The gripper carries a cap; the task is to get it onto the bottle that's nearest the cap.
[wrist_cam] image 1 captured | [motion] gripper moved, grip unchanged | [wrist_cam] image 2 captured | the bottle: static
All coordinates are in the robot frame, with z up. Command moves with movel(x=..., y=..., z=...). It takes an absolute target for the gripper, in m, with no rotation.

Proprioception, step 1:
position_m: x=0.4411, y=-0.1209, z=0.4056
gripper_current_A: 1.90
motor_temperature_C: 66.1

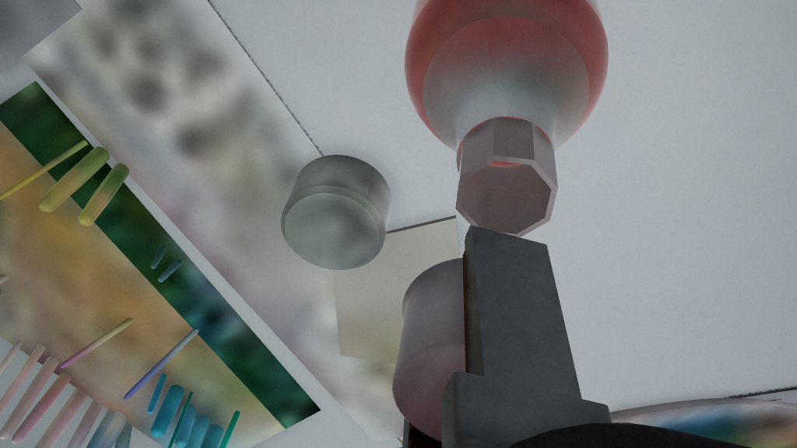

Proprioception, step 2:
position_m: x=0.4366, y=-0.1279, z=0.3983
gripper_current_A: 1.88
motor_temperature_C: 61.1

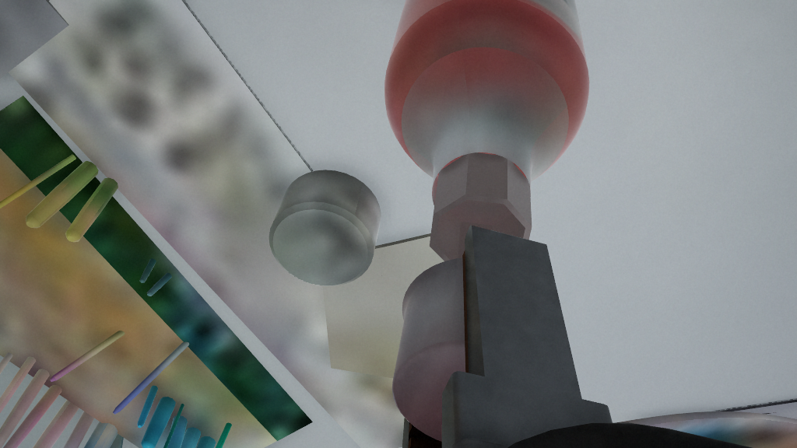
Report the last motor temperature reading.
61.1 C

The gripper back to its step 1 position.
movel(x=0.4411, y=-0.1209, z=0.4056)

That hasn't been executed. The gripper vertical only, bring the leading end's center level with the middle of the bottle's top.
movel(x=0.4366, y=-0.1279, z=0.3733)
